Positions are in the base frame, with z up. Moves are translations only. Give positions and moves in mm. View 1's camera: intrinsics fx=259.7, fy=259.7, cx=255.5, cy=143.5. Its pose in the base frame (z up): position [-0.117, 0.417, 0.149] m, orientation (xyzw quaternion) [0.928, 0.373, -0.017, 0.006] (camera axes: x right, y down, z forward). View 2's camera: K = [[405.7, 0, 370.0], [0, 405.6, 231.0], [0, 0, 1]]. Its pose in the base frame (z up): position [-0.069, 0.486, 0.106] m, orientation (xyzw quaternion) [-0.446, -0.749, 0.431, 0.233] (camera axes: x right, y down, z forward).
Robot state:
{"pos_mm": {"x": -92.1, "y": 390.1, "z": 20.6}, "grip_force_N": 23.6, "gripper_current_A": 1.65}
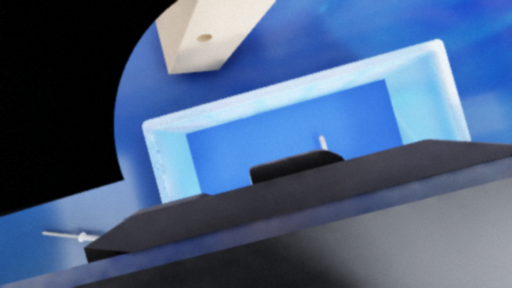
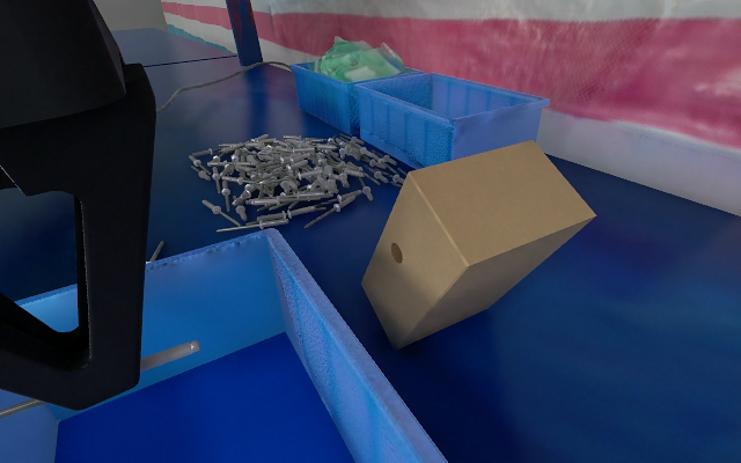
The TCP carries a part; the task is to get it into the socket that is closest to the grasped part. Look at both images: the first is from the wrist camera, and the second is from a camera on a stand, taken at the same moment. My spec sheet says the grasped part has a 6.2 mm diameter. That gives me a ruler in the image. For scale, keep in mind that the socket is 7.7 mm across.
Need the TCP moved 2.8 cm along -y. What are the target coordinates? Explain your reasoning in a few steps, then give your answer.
Now at {"x": -92.1, "y": 390.1, "z": 20.6}
Move by {"x": 0.0, "y": -28.0, "z": 0.0}
x: -92.1 + 0.0 = -92.1
y: 390.1 - 28.0 = 362.1
z: 20.6 + 0.0 = 20.6
=> {"x": -92.1, "y": 362.1, "z": 20.6}
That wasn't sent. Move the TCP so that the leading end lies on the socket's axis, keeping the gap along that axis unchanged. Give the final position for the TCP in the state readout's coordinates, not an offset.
{"x": -95.3, "y": 385.0, "z": 23.5}
